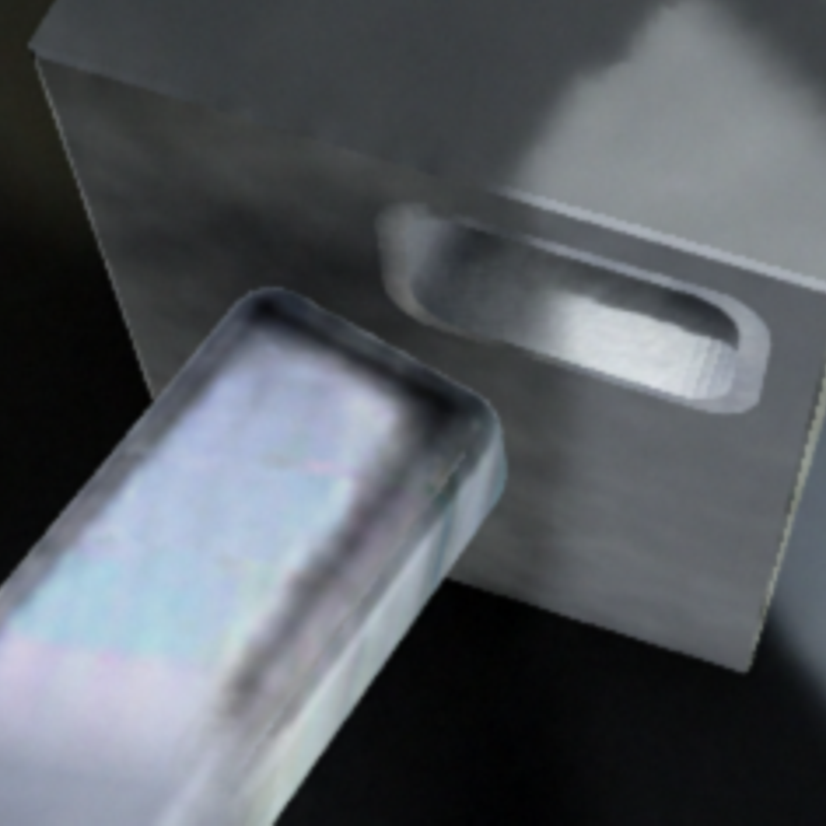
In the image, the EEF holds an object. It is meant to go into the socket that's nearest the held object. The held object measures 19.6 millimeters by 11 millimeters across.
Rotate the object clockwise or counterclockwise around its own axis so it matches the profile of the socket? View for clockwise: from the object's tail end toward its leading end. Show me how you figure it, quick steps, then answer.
Across its leading end, its midline runs from (274, 300) to (517, 435)
Matched to the socket, that would run from (273, 296) to (518, 439)
So it's rolled about 3° counterclockwise
So: Clockwise
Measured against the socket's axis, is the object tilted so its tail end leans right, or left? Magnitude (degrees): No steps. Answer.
Left, 13°
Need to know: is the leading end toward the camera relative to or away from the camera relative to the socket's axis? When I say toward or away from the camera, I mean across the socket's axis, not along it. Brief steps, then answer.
Leading end at (393, 366), socket at (570, 312)
Gap along the axis ≈ 9.6 mm
Pushed straight in, it lands at (448, 242)
Its miss has a component of 18.7 px toward the camera
Scale that way ≈ 6.81 px/mm
Offset = 18.7 / 6.81 = 2.7 mm
So: Toward
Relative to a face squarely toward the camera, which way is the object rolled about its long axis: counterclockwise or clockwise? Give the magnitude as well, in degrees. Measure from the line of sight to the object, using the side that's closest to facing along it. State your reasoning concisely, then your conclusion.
Across its leading end, its midline runs from (274, 300) to (517, 435)
Square to the camera, that would run from (274, 277) to (512, 455)
So it's rolled about 22° counterclockwise
So: Counterclockwise, 22°
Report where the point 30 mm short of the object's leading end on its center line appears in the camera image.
(79, 780)
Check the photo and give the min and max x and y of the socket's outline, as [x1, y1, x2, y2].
[401, 206, 745, 410]
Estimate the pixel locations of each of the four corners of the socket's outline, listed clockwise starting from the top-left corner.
(401, 206), (745, 310), (727, 410), (412, 313)
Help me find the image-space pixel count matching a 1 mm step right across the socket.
14.8
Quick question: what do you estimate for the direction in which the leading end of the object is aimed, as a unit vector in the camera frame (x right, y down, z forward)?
[0.50, -0.70, 0.51]
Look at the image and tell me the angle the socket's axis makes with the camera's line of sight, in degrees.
64°
